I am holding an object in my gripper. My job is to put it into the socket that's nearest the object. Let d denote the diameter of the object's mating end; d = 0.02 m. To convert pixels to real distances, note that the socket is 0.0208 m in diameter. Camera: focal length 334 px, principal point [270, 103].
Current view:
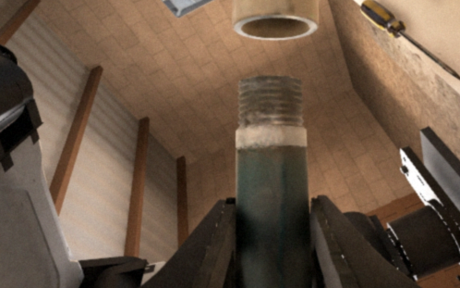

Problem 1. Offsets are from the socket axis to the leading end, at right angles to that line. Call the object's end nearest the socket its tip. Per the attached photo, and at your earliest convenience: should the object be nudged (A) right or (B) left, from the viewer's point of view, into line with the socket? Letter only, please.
A
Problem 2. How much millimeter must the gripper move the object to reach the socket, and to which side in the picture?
1.8 mm to the right
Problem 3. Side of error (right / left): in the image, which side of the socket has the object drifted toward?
Left
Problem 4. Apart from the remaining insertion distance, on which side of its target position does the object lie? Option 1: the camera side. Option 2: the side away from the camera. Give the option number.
1
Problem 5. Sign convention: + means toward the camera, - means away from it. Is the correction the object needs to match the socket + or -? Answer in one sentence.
The correction is -.
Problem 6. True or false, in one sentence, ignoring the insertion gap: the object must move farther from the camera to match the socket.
True, it must move farther from the camera.
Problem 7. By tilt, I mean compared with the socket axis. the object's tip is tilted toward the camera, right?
no
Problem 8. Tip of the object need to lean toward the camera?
Yes
